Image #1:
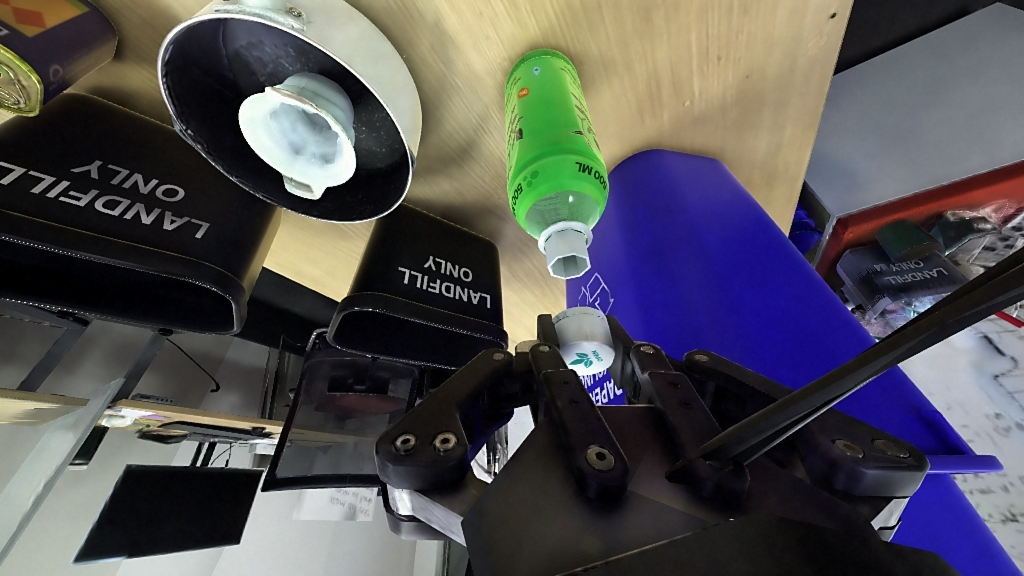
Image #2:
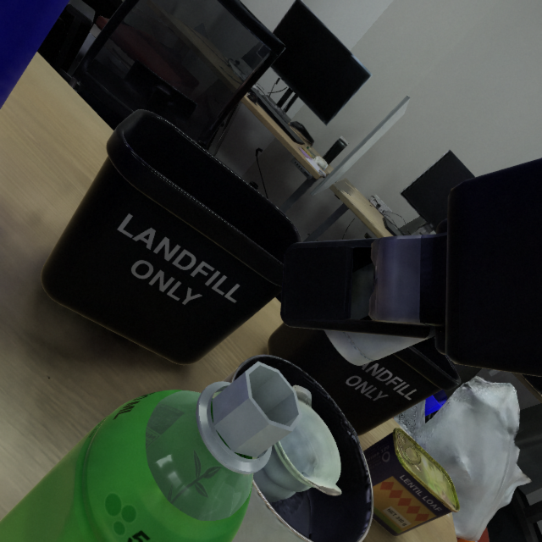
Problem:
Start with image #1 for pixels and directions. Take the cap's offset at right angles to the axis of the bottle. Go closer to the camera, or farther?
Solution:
Closer.
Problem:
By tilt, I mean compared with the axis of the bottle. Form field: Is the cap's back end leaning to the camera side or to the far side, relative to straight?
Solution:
The back end leans 13° to the camera side.
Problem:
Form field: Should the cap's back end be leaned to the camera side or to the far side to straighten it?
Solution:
The back end should be leaned 13° to the far side.
